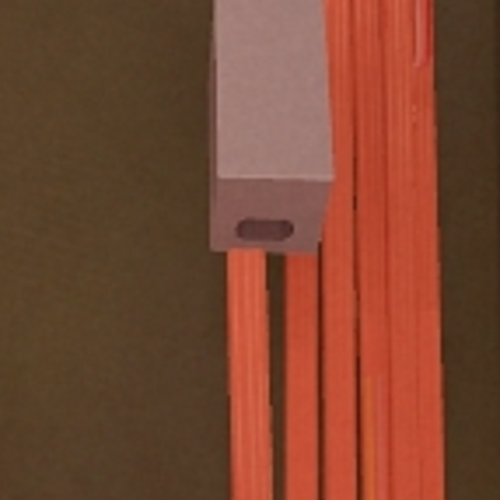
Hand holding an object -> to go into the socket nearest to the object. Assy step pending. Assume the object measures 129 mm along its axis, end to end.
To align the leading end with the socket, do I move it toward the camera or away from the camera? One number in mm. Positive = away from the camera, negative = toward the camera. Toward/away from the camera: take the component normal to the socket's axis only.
7.8

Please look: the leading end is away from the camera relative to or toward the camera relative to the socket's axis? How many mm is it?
toward, 7.8 mm

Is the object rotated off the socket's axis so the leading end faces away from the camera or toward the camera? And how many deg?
toward, 13.6°

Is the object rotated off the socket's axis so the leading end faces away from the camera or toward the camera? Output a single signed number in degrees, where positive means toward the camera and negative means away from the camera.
13.6

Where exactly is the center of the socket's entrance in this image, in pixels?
(264, 229)

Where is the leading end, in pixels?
(246, 251)

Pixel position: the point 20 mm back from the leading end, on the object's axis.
(249, 363)

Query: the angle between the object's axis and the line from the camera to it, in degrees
70.2°

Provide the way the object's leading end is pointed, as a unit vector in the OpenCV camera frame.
[-0.02, -0.96, 0.26]

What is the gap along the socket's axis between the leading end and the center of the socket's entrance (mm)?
9.8 mm

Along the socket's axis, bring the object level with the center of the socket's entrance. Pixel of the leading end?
(244, 205)

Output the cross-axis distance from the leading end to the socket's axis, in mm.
8.5 mm
